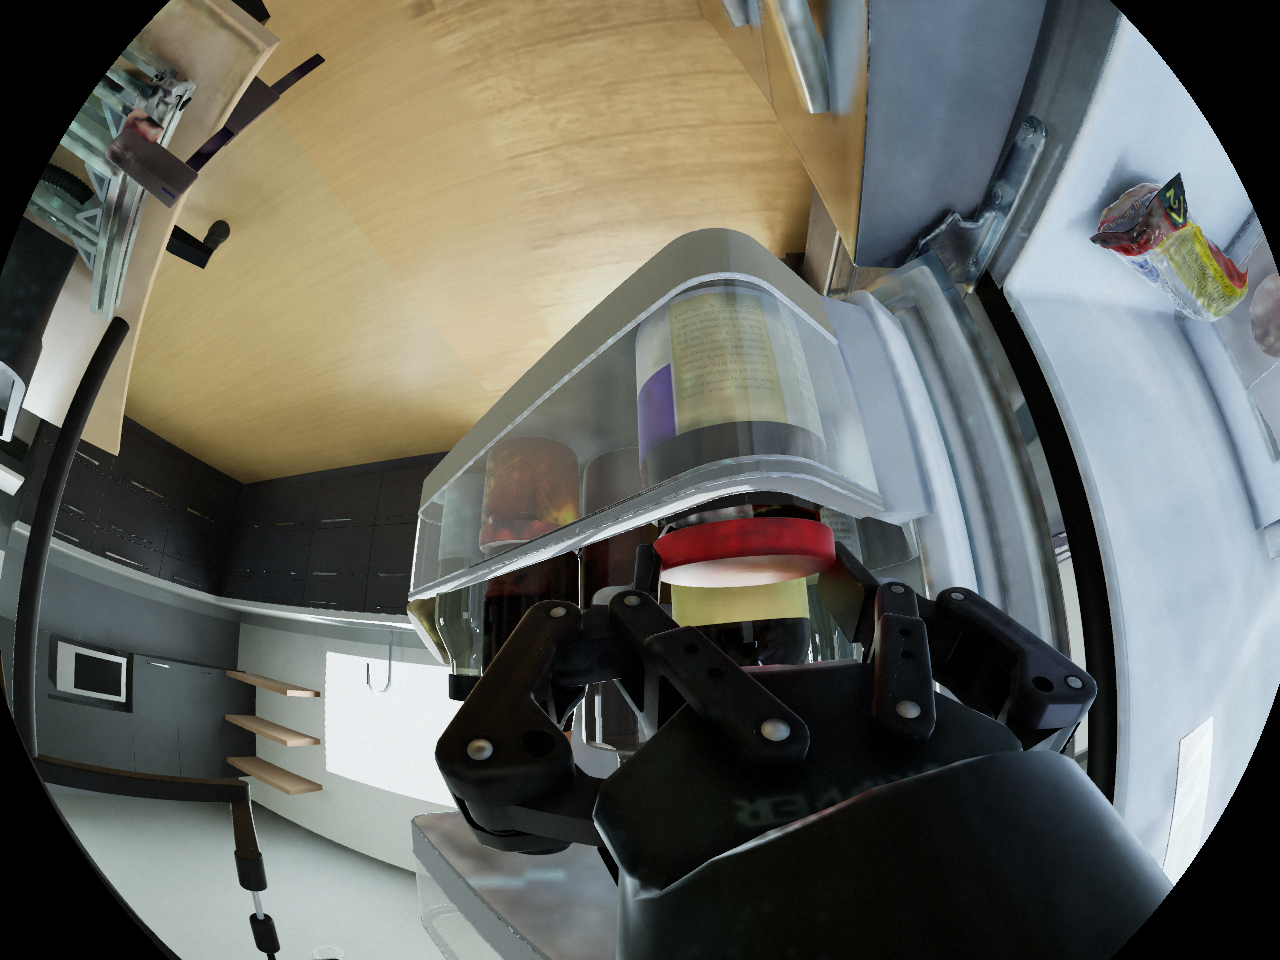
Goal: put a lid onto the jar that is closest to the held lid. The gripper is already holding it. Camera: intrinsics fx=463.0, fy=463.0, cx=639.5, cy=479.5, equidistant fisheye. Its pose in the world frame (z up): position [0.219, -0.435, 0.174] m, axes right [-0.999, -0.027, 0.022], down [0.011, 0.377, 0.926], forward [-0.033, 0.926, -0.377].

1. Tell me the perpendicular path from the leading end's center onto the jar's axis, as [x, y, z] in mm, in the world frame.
[1.1, -3.3, 0.0]

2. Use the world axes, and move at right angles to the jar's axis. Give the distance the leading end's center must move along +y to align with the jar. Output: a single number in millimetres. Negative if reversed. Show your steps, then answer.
Move right ≈ -0.2 mm, along [-0.97, -0.26, 0.00]
Move farther from the camera ≈ -3.5 mm, along [-0.26, 0.97, 0.00]
y: -0.2 × -0.26 + -3.5 × 0.97 = -3.3 mm
Answer: -3.3

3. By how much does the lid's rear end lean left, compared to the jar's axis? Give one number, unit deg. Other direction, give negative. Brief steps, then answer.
Leading end at (742, 543)
10 mm back along its center line: (744, 571)
If it were straight, that would be at (745, 571)
The difference has a component of 0.5 px left
At about 2.87 px/mm, that's 0.5 / 2.87 = 0.2 mm
Its rear end leans asin(0.2 / 10) = 1° that way, so its leading end points right
Answer: 1

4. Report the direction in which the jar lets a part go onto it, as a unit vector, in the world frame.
[0.00, 0.00, -1.00]

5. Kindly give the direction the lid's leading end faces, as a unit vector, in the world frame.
[-0.02, -0.01, -1.00]

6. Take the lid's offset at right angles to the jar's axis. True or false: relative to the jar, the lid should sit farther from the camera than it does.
False

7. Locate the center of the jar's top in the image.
(741, 532)

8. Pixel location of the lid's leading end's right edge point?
(831, 535)

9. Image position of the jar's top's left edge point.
(659, 540)

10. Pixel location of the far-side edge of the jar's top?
(742, 550)

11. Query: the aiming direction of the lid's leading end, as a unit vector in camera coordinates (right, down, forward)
[-0.01, -0.93, 0.37]

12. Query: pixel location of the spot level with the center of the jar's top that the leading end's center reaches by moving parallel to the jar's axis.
(742, 534)
